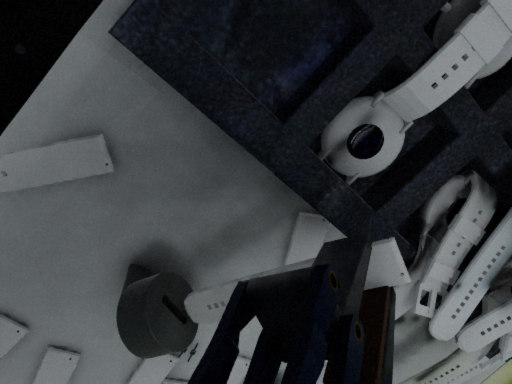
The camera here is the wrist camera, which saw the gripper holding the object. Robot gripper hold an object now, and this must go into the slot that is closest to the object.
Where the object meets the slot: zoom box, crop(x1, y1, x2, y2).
crop(140, 260, 240, 360)
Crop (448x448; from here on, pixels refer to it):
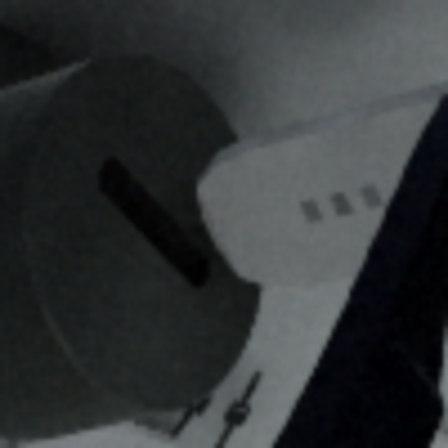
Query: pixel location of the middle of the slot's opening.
(155, 224)
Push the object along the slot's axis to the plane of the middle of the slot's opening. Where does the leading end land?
(184, 237)
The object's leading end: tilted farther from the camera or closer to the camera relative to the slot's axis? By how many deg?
0.4° farther
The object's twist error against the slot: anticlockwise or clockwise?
The twist error is clockwise.
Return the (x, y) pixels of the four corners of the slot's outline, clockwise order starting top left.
(109, 150), (213, 262), (201, 296), (94, 183)
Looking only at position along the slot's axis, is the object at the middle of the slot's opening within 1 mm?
no
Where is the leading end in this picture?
(211, 229)
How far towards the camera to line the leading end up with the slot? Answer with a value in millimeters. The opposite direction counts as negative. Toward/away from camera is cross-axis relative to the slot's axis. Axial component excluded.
+5
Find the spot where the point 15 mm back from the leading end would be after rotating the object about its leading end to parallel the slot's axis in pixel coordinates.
(306, 203)
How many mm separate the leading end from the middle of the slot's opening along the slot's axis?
5 mm
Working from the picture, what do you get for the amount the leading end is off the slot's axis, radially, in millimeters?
5
